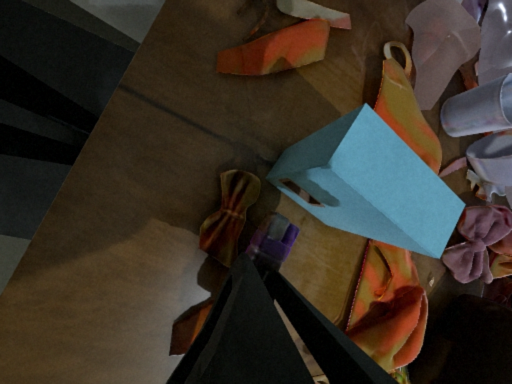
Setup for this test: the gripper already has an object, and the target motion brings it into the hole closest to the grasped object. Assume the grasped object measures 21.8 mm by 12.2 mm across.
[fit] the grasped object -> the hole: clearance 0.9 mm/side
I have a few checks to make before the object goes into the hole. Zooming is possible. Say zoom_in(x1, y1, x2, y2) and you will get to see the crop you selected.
zoom_in(230, 150, 360, 280)
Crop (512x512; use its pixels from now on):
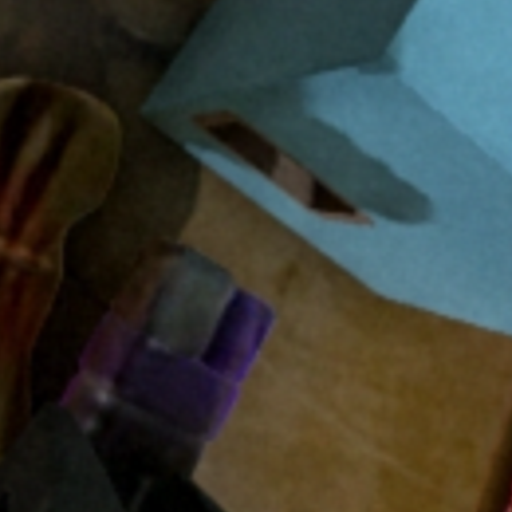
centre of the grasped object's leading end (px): x=216, y=266
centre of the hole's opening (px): x=278, y=169
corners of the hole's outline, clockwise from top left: x=201, y=126, x=240, y=121, x=362, y=216, x=310, y=209
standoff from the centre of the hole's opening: 17 mm
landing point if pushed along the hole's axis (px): x=274, y=175
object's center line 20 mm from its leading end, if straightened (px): x=145, y=377
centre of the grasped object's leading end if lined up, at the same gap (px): x=218, y=264
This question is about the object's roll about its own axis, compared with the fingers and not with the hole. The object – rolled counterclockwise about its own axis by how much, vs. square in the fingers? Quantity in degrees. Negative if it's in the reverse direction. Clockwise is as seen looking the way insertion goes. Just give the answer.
-10.9
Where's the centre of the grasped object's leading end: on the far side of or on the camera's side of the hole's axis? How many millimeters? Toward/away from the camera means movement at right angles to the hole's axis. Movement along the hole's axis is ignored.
Can't tell exactly from this view: somewhere between 4 mm to the camera's side and 6 mm to the far side. I'd look again from closer, or from another side.
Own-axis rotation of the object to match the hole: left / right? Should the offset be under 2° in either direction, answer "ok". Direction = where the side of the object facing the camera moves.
left
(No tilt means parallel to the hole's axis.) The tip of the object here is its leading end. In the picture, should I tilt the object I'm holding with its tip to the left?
No
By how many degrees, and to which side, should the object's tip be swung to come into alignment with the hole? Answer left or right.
4.4 degrees, right
